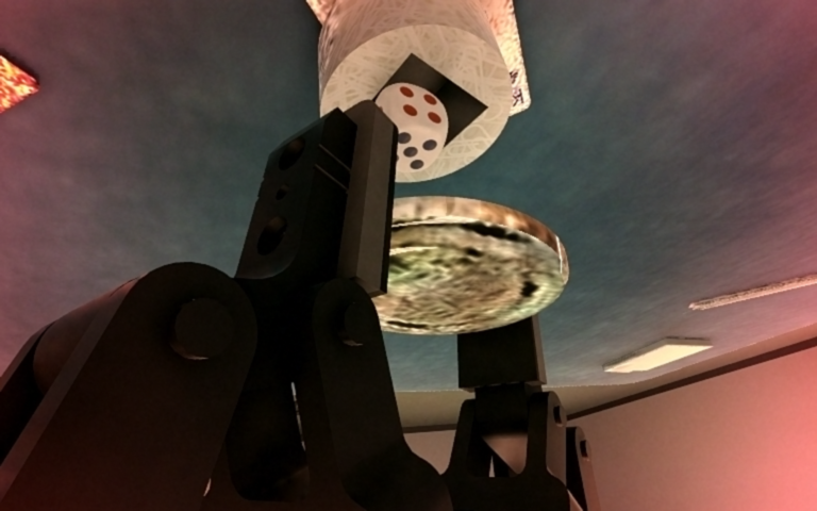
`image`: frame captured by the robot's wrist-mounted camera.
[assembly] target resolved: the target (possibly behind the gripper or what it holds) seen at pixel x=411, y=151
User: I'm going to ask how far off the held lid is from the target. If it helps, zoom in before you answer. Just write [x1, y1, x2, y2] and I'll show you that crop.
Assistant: [250, 50, 660, 460]
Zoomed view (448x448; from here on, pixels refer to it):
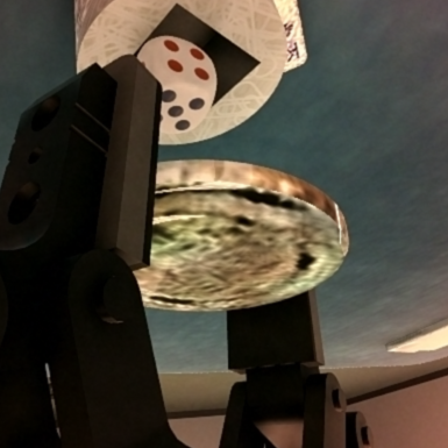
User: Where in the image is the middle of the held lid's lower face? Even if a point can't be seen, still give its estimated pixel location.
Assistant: (197, 247)
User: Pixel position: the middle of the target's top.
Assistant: (176, 111)
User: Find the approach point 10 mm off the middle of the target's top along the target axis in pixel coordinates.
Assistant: (181, 142)
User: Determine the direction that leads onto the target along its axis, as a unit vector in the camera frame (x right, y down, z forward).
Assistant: [-0.13, -0.85, 0.51]
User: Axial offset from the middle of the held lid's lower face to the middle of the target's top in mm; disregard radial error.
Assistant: 36.0 mm
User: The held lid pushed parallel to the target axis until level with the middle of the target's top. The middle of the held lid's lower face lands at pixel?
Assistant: (174, 122)
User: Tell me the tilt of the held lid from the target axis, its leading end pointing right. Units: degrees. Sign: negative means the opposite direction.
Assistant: +9
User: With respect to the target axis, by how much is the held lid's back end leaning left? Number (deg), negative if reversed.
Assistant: +9
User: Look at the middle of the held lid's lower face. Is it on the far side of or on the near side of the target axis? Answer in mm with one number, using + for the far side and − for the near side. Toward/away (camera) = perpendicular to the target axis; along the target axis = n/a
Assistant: +3.7
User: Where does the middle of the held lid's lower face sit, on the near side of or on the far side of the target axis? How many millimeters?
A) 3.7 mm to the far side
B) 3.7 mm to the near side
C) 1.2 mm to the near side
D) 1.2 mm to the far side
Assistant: A
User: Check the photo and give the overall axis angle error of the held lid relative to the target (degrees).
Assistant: 9°
